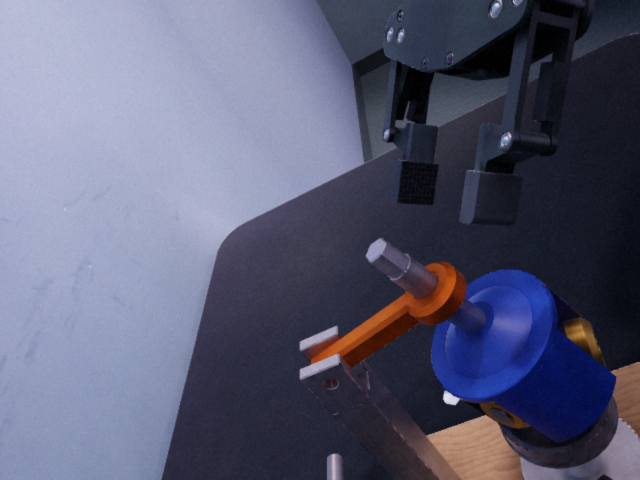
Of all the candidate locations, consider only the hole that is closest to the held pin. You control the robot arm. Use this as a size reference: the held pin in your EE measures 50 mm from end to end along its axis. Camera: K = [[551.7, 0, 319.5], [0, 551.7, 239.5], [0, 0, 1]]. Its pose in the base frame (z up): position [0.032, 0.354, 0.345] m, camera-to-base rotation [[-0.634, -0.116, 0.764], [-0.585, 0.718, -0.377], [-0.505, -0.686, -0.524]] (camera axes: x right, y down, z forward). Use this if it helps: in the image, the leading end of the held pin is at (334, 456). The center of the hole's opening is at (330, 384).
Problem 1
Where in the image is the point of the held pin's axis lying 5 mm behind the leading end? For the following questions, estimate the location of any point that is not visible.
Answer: (335, 468)
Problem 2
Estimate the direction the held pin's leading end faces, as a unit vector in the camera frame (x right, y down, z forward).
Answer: [0.01, -0.56, 0.83]
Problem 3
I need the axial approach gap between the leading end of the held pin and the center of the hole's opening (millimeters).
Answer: 35
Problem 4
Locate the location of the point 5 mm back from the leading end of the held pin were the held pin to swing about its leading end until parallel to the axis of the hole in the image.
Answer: (335, 468)
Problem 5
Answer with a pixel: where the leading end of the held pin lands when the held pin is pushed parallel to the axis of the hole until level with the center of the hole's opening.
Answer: (331, 383)
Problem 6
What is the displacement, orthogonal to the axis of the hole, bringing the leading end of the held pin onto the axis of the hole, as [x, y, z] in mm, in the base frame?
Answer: [0.5, 0.5, -0.4]
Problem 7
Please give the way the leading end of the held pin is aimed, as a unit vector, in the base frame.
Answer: [0.69, -0.72, -0.05]
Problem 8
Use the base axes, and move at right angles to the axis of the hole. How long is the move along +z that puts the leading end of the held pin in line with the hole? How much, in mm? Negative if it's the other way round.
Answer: 0
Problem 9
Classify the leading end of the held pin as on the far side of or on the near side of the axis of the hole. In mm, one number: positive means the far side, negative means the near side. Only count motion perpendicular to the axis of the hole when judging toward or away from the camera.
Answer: -1
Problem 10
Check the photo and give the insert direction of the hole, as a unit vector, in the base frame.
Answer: [0.69, -0.72, 0.00]
